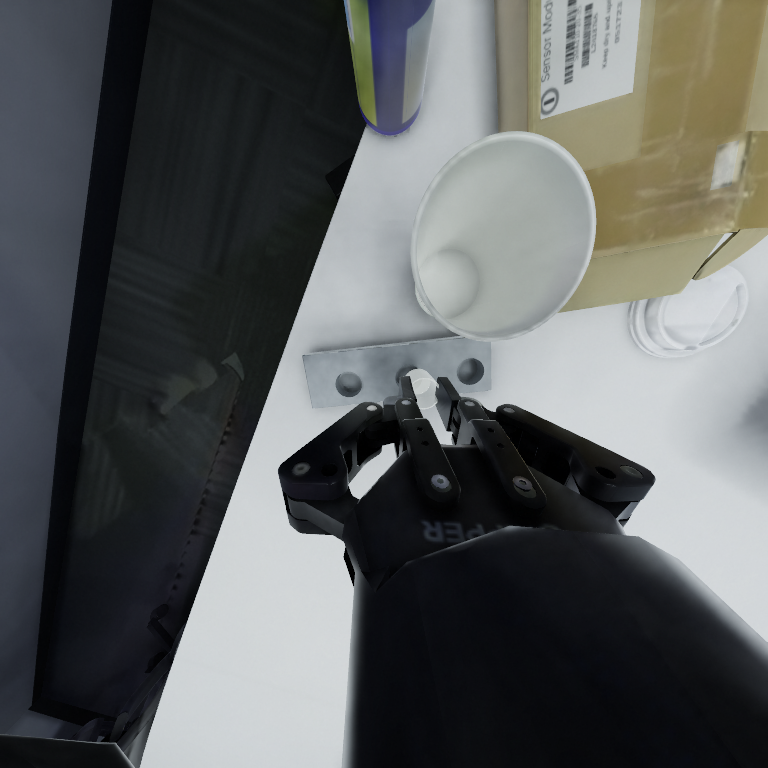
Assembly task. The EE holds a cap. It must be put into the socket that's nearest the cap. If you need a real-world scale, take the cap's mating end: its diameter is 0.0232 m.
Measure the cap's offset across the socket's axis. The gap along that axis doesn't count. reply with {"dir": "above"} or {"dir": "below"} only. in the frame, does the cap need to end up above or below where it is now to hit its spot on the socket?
{"dir": "below"}
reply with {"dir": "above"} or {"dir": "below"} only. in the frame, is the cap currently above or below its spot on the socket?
{"dir": "above"}
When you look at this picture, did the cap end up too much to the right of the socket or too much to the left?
right
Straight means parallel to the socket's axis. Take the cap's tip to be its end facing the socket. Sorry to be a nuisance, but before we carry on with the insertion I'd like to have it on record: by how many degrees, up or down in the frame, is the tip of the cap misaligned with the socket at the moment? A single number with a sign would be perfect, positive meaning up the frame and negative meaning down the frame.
+4°
